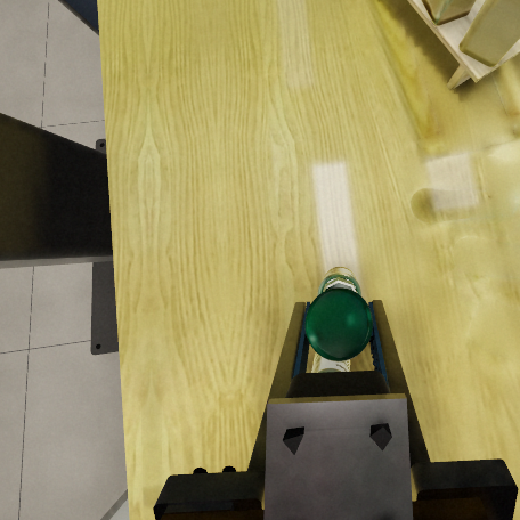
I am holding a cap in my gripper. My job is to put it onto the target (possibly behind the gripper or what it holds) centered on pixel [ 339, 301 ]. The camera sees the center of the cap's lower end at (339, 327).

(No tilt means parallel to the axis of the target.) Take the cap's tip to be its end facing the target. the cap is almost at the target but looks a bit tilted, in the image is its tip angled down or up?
its tip is angled down.
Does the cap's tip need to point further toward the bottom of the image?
No
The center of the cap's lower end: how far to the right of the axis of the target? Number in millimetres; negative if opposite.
-0.1
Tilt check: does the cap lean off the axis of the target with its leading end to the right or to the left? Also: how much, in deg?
0 deg
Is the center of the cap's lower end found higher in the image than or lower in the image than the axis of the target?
Lower
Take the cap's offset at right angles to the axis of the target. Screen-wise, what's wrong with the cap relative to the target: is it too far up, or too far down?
It's too far down on the screen.
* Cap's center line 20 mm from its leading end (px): (339, 322)
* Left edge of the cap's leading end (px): (309, 328)
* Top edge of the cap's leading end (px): (339, 297)
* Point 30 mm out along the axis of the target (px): (339, 310)
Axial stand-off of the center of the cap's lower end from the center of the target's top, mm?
Hard to tell when looking along the axis: about 24 to 46 mm. A look from the side would settle it.
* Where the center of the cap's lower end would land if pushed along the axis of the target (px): (339, 313)
